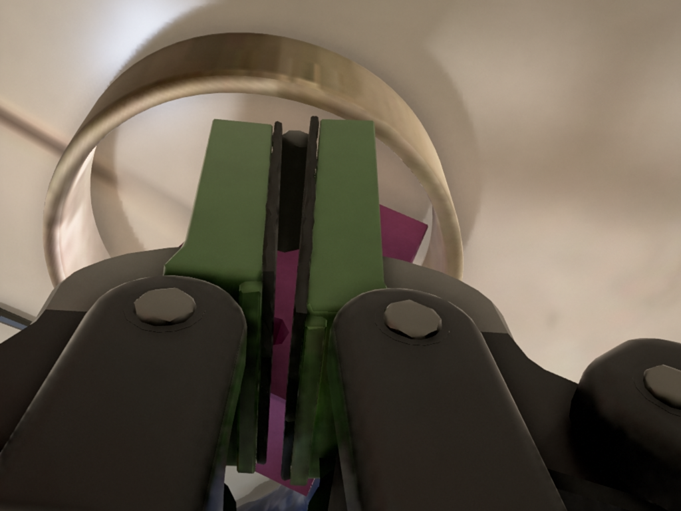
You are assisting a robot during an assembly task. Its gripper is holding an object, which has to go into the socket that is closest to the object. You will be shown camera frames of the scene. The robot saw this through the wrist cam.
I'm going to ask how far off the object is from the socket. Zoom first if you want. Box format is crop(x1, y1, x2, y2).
crop(160, 80, 460, 380)
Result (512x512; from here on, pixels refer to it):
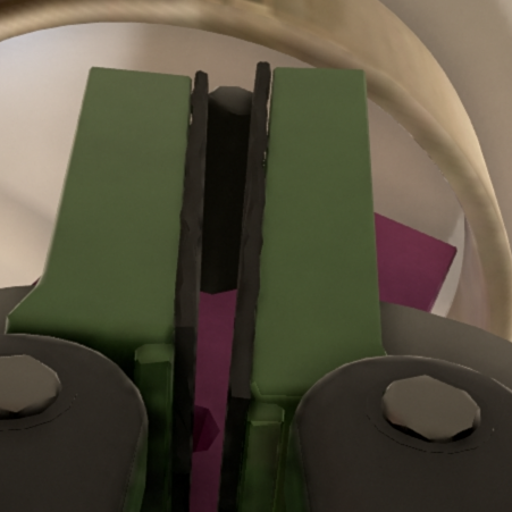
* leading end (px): [211, 276]
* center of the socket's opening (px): [178, 424]
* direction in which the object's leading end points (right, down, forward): [-0.17, 0.80, 0.58]
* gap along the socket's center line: 14 mm
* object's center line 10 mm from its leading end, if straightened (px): [239, 176]
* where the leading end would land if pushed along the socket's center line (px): [178, 394]
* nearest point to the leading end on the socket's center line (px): [212, 305]
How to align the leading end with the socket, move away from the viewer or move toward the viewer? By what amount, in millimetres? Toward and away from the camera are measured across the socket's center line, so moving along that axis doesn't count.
4 mm toward
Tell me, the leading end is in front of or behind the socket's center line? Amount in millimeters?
4 mm behind
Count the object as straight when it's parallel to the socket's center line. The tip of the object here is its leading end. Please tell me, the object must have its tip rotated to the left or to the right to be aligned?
To the left.
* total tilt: 6°
